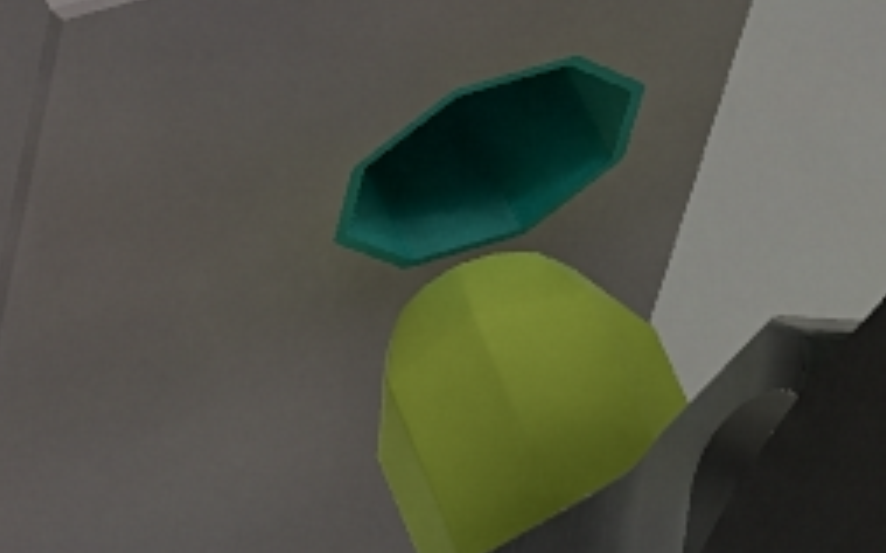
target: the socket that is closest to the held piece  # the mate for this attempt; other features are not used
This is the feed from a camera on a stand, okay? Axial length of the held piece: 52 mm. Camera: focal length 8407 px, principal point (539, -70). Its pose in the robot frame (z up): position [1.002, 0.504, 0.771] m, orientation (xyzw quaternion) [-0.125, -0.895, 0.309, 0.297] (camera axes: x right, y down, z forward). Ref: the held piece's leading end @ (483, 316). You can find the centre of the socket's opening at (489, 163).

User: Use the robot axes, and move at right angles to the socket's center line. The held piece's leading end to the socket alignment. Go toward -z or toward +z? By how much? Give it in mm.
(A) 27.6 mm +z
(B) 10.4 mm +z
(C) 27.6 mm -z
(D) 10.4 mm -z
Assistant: B
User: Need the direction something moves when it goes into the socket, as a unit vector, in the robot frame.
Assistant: [0.00, -1.00, 0.00]
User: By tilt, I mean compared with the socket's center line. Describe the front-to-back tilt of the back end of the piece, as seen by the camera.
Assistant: Leaning toward the camera
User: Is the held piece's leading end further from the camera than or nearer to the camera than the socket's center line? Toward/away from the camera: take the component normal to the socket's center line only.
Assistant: further
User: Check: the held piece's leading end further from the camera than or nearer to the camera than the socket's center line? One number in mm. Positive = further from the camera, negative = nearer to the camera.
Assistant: 9.7
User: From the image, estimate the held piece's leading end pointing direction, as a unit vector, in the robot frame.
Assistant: [-0.16, -0.98, -0.11]
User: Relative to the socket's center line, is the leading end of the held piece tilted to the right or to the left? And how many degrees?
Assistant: right, 3°
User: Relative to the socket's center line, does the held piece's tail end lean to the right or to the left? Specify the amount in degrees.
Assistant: left, 3°
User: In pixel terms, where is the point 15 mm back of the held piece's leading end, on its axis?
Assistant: (556, 485)
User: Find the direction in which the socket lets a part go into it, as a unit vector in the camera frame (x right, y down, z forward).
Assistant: [-0.41, -0.78, 0.48]
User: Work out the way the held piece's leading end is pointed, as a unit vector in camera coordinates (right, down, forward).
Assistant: [-0.32, -0.70, 0.64]
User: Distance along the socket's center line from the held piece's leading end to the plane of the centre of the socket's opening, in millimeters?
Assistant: 4.9 mm
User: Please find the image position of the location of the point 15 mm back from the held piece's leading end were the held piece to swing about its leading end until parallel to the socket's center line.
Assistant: (576, 500)
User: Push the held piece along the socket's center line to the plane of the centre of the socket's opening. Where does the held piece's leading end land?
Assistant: (453, 257)
